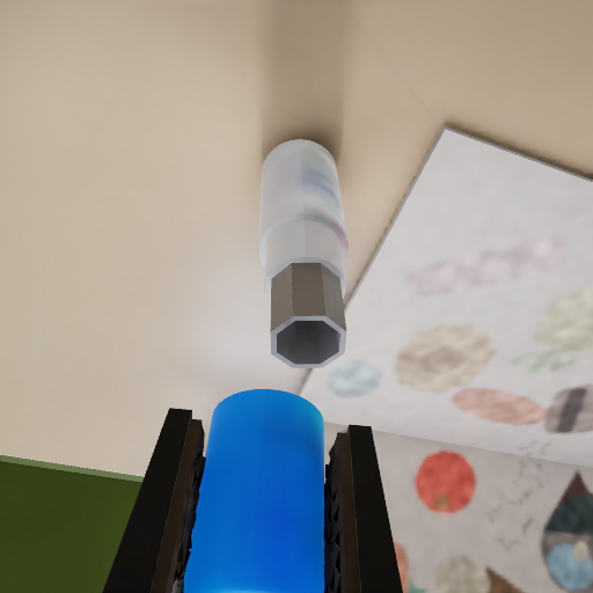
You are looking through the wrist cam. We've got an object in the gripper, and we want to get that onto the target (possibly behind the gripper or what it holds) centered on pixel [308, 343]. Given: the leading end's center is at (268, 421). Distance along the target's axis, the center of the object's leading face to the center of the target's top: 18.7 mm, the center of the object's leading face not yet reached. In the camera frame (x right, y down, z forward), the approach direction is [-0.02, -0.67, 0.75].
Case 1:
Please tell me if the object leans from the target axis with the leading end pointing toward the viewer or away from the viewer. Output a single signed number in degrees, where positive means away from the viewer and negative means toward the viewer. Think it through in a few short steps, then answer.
If it were straight, the object would be seen about 55° from end-on
It's seen about 57° from end-on
Its tail end leans 57 - 55 = 2° away from the viewer, so its leading end points toward the viewer
Final answer: -2
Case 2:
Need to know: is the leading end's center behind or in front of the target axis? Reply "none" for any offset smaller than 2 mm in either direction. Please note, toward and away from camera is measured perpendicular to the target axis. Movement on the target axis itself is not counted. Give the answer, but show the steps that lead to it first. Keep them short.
Leading end at (268, 421), target at (308, 343)
Gap along the axis ≈ 18.7 mm
Pushed straight on, it lands at (269, 356)
Its miss has a component of 12.8 px away from the viewer
Scale that way ≈ 2.87 px/mm
Offset = 12.8 / 2.87 = 4.5 mm
Final answer: behind
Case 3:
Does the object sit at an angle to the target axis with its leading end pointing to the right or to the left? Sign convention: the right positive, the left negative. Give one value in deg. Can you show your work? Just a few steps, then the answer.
Leading end at (268, 421)
30 mm back along its center line: (255, 568)
If it were straight, that would be at (265, 566)
The difference has a component of 9.9 px to the left
At about 5.73 px/mm, that's 9.9 / 5.73 = 1.7 mm
Its tail end leans asin(1.7 / 30) = 3° that way, so its leading end points to the right
Final answer: 3
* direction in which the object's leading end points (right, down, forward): [0.03, -0.69, 0.72]
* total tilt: 4°
